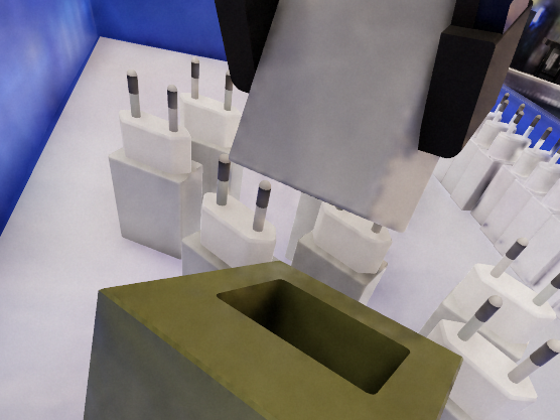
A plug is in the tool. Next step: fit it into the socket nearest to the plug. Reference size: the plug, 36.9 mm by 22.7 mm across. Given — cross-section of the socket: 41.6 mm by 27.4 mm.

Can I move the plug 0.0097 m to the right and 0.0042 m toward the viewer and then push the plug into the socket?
No. Swing the plug's back end 3.3° to the left and 6.3° toward the viewer, pivoting on its leading end. Roll it 5.2° anticlockwise, as seen from its back end. Then make that move, and slide it straight in.

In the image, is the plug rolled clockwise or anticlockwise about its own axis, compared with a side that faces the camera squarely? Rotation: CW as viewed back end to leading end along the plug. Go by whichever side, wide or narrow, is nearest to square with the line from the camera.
clockwise

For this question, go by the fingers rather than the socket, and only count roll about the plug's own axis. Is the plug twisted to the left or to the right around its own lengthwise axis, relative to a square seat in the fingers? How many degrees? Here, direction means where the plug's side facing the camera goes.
7.5° left
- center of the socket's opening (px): [316, 323]
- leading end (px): [315, 198]
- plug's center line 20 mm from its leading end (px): [352, 105]
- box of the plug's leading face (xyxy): [224, 159, 405, 235]

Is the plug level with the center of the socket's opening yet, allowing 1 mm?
no
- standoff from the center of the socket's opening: 0.0269 m
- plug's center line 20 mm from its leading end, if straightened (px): [347, 101]
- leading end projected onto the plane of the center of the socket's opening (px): [281, 303]
